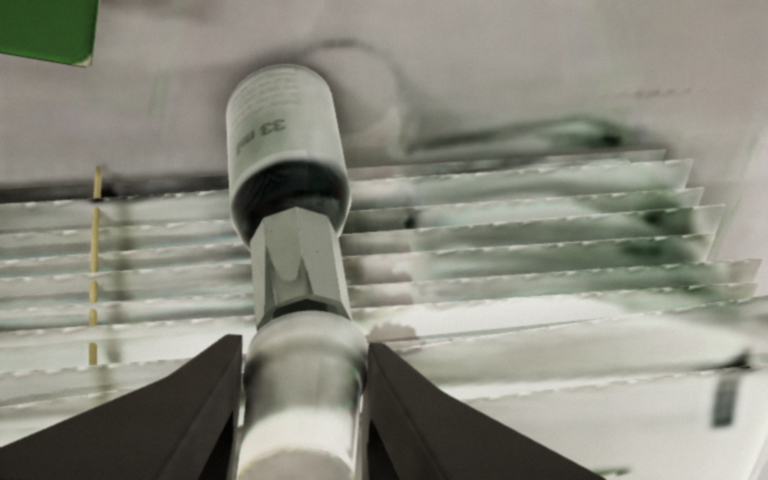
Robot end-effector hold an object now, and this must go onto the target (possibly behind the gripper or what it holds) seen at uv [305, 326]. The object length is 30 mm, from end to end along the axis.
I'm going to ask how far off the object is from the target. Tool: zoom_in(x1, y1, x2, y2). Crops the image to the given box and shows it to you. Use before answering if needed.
zoom_in(120, 140, 460, 480)
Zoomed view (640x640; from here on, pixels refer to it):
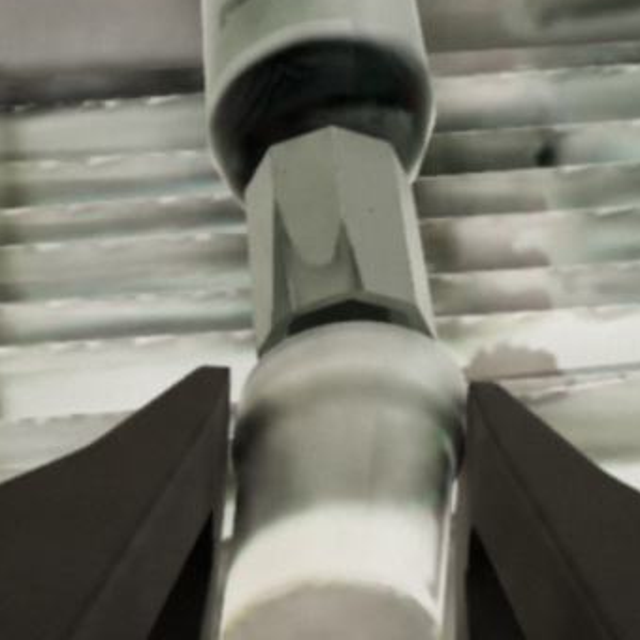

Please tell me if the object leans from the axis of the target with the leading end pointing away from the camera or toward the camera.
Away

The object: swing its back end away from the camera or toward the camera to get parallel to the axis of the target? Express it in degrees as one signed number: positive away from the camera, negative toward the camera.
6

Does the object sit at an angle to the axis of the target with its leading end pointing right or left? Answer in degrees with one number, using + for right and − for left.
9

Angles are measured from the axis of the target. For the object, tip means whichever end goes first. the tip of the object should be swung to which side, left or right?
left

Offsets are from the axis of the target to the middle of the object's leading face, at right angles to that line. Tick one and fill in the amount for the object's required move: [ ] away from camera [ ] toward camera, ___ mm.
Toward camera, 2.6 mm
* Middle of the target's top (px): (348, 351)
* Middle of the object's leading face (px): (353, 398)
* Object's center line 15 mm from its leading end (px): (342, 515)
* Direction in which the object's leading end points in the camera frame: [0.00, -0.60, 0.80]
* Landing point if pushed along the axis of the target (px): (350, 370)
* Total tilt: 11°
